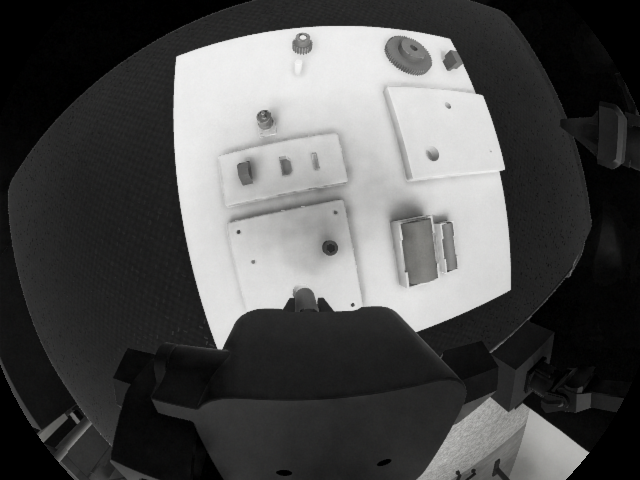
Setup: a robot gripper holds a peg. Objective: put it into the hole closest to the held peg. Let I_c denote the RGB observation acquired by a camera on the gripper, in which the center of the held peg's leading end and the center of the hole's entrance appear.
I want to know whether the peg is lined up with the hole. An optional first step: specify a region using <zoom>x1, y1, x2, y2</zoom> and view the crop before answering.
<zoom>260, 230, 360, 330</zoom>
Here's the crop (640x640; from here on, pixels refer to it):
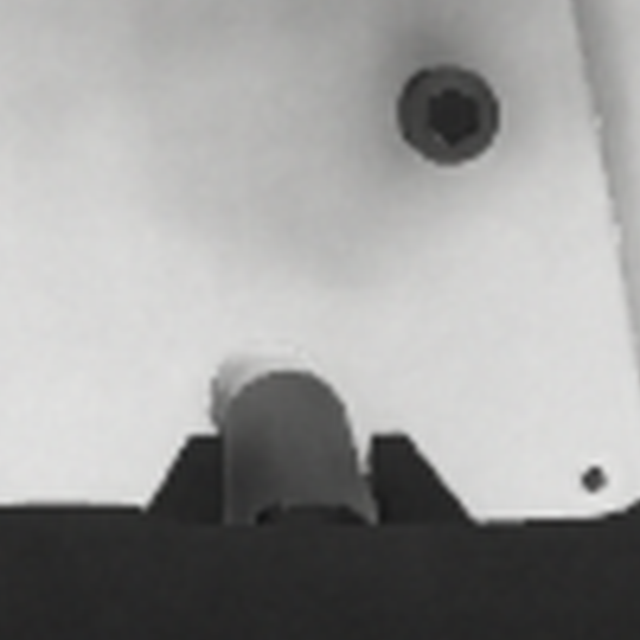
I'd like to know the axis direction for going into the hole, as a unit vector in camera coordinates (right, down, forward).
[-0.10, -0.06, 0.99]
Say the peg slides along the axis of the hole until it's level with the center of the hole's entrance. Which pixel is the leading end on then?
(279, 379)
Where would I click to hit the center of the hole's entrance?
(267, 401)
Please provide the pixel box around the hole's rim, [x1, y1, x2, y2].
[208, 344, 326, 457]
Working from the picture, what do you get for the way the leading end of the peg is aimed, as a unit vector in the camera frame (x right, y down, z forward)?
[-0.10, -0.06, 0.99]
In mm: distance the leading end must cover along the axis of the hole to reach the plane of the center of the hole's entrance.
Unclear from this far: about 19 to 42 mm. A closer look would settle it.
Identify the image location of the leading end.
(286, 428)
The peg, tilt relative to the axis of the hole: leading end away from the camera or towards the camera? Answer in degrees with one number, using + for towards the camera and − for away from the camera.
+0.3
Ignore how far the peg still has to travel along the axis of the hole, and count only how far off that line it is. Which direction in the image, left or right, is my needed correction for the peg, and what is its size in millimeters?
Left, 2.1 mm
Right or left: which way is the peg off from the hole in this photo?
It's off to the right.
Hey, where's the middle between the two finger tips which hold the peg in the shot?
(283, 467)
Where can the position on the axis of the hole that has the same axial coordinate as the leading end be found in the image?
(273, 453)
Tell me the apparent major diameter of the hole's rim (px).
119 px
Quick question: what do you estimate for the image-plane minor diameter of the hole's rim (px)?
113 px
